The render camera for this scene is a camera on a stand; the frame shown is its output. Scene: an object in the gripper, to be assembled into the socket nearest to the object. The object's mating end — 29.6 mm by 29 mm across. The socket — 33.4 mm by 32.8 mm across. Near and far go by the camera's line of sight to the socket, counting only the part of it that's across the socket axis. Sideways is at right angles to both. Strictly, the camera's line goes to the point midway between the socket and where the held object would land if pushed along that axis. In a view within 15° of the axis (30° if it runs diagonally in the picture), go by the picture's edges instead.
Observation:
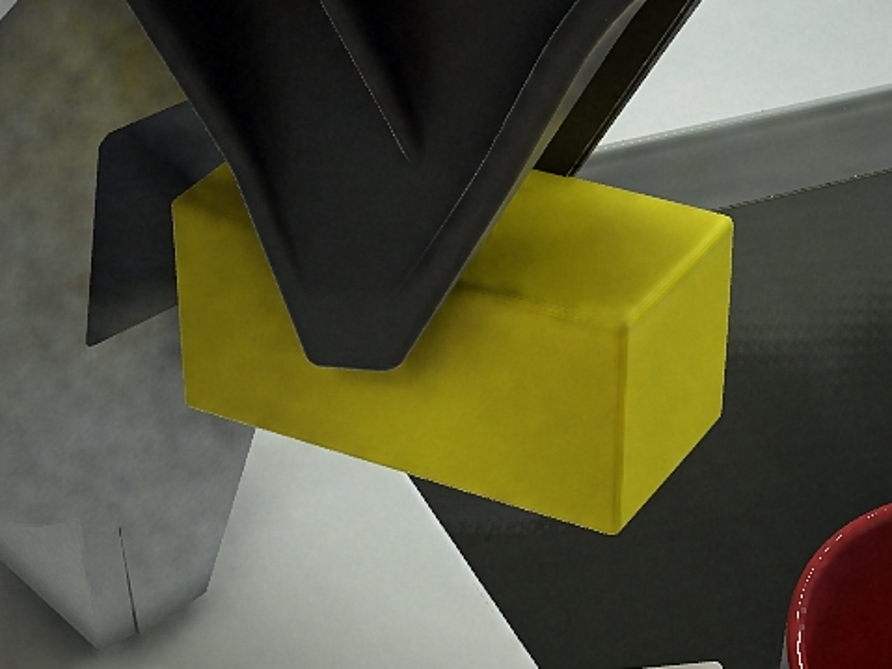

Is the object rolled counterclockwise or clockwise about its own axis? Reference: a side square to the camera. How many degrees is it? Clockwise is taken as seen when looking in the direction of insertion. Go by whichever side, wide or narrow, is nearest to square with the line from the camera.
34 degrees counterclockwise
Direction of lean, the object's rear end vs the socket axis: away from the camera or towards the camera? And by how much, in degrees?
3 degrees away
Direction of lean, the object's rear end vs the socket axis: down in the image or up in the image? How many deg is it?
20 degrees up
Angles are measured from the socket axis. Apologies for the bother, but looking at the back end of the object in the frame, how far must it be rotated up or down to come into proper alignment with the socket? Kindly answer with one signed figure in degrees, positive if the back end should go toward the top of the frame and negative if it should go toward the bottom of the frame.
-20°
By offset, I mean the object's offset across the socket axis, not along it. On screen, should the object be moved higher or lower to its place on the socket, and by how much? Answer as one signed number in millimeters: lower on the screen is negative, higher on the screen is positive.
+2.3 mm
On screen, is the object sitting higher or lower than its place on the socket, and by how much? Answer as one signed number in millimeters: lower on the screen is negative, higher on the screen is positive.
-2.3 mm
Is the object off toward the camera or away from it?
away
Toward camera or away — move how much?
3.6 mm toward the camera.
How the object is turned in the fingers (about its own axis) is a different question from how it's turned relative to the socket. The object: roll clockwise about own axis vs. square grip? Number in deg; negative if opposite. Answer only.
+1
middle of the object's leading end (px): (239, 254)
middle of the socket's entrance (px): (197, 198)
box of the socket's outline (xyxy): [85, 48, 309, 349]
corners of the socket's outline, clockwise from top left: (99, 136), (309, 48), (284, 254), (85, 349)
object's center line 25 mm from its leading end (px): (414, 301)
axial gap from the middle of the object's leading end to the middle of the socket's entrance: 7.7 mm
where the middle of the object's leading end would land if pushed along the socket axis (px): (199, 223)
